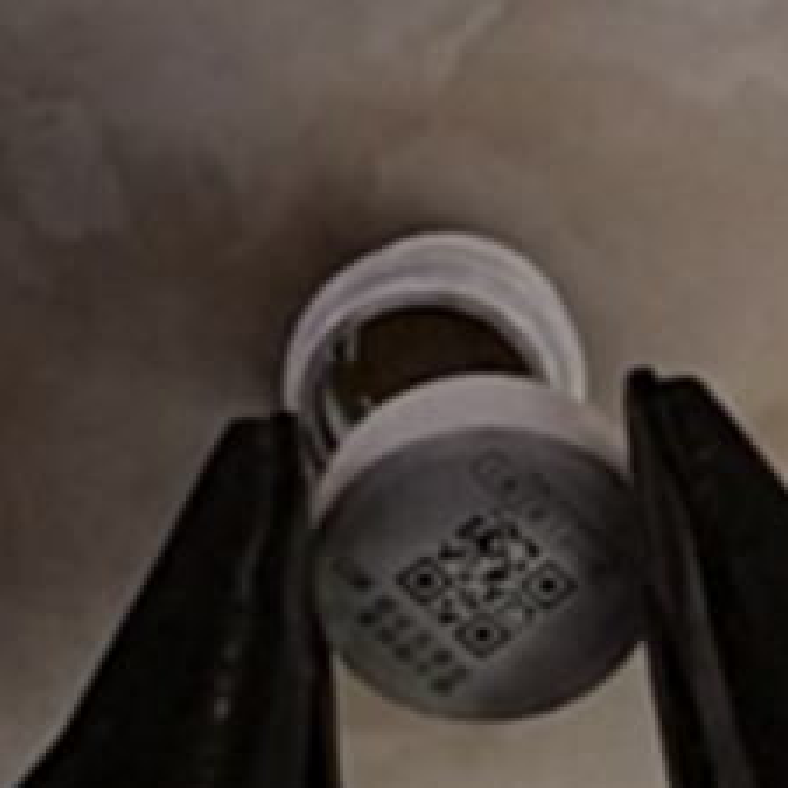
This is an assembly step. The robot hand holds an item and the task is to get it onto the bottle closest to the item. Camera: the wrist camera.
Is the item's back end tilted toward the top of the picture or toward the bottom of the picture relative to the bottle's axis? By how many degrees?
down, 9.2°
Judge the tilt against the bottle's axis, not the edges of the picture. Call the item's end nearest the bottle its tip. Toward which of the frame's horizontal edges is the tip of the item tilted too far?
Toward the top edge
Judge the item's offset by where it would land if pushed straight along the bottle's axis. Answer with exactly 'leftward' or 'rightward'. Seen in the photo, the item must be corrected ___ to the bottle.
leftward
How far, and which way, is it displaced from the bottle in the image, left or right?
5.1 mm right
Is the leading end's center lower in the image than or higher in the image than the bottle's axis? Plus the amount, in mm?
lower, 7.8 mm
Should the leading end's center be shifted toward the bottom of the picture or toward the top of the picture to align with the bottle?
up
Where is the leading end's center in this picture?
(483, 525)
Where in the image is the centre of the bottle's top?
(424, 414)
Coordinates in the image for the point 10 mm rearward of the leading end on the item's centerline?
(486, 576)
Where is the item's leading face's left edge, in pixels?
(315, 524)
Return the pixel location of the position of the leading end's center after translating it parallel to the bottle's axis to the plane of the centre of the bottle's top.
(485, 500)
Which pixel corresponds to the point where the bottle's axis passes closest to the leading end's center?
(417, 432)
